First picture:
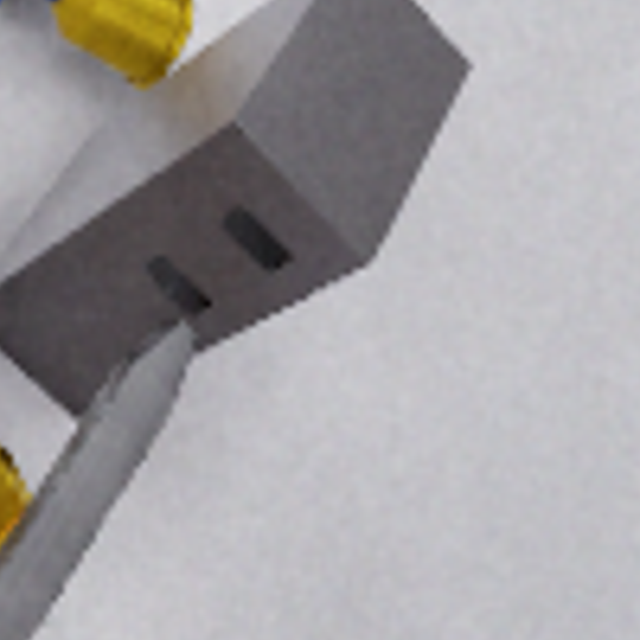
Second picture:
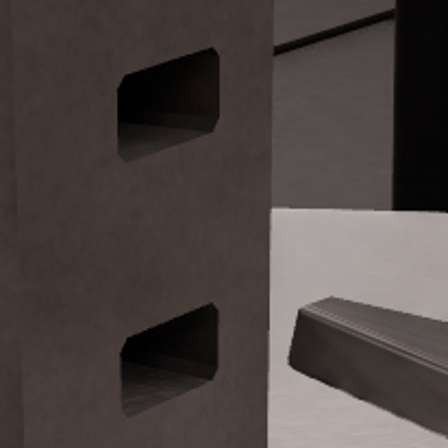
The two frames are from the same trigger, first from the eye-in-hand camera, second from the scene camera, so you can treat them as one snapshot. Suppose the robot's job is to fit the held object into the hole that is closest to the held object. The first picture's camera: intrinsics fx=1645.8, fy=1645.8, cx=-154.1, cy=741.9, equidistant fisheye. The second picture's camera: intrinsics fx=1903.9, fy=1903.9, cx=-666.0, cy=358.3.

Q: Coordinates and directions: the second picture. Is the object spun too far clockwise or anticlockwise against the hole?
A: clockwise

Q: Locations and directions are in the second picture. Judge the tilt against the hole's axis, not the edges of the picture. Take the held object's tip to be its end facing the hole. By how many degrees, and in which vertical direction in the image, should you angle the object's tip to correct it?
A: 6° down

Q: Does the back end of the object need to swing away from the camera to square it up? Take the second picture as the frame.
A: No

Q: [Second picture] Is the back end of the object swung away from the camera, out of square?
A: Yes

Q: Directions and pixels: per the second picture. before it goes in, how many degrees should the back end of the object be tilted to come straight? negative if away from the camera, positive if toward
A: +5°

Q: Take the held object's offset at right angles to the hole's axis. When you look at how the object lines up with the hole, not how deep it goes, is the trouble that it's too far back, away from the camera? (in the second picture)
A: Yes

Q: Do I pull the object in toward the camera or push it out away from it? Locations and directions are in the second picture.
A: Pull it in toward the camera, 2 mm.

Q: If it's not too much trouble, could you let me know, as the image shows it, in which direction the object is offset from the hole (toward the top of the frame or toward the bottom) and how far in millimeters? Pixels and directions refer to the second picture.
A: Toward the top of the frame, 4 mm

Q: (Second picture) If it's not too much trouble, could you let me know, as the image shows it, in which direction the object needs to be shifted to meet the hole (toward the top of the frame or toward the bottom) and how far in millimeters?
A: Toward the bottom of the frame, 4 mm
